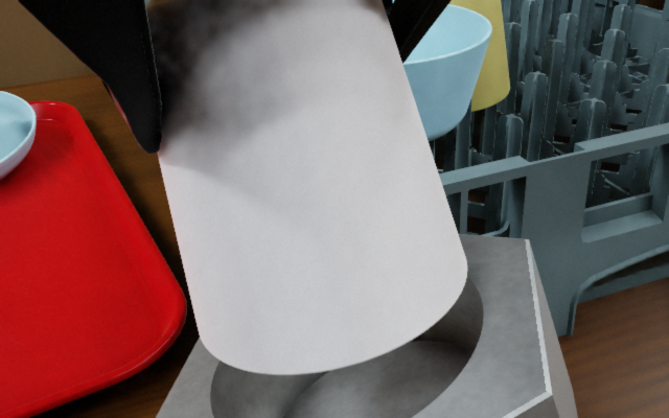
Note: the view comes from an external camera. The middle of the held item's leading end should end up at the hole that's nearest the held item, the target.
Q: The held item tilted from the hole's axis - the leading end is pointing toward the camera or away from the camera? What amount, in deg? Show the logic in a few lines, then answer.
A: Leading end at (331, 287)
50 mm back along its center line: (284, 118)
If it were straight, that would be at (258, 128)
The difference has a component of 0.1 px away from the camera
At about 1.04 px/mm, that's 0.1 / 1.04 = 0.1 mm
Its back end leans asin(0.1 / 50) = 0° that way
Final answer: 0°
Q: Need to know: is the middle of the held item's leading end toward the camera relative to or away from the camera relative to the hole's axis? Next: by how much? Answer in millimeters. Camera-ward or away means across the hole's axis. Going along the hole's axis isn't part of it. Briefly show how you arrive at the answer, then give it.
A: Leading end at (331, 287), hole at (341, 338)
Gap along the axis ≈ 12.6 mm
Pushed straight in, it lands at (346, 321)
Its miss has a component of 13.5 px away from the camera
Scale that way ≈ 2.0 px/mm
Offset = 13.5 / 2.0 = 6.8 mm
Final answer: 6.8 mm away
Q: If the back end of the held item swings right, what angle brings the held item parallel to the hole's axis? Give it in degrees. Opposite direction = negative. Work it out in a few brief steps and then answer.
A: Leading end at (331, 287)
50 mm back along its center line: (284, 118)
If it were straight, that would be at (258, 128)
The difference has a component of 28.1 px right
At about 4.01 px/mm, that's 28.1 / 4.01 = 7.0 mm
Its back end leans asin(7.0 / 50) = 8° that way, so its leading end points left
Final answer: -8
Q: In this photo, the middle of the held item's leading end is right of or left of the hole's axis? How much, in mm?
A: 3.4 mm right
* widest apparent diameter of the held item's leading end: 276 px
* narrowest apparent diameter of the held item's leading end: 139 px
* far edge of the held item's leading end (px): (306, 235)
